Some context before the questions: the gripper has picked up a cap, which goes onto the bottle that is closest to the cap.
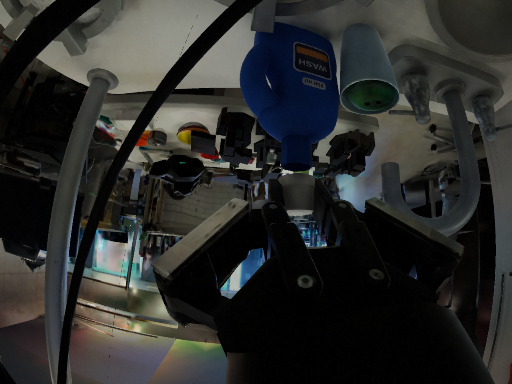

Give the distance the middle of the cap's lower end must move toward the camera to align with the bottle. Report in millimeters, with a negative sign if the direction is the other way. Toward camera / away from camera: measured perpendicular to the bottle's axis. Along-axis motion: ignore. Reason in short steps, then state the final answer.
Leading end at (296, 179), bottle at (296, 166)
Gap along the axis ≈ 5.5 mm
Pushed straight on, it lands at (296, 171)
Its miss has a component of 5.0 px away from the camera
Scale that way ≈ 0.49 px/mm
Offset = 5.0 / 0.49 = 10.2 mm
Answer: +10.2

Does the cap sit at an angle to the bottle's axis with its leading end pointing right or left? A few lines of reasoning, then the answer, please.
Leading end at (296, 179)
20 mm back along its center line: (297, 208)
If it were straight, that would be at (295, 208)
The difference has a component of 2.3 px right
At about 1.52 px/mm, that's 2.3 / 1.52 = 1.5 mm
Its rear end leans asin(1.5 / 20) = 4° that way, so its leading end points left
Answer: Left
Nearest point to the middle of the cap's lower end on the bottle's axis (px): (296, 175)
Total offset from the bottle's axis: 10.2 mm
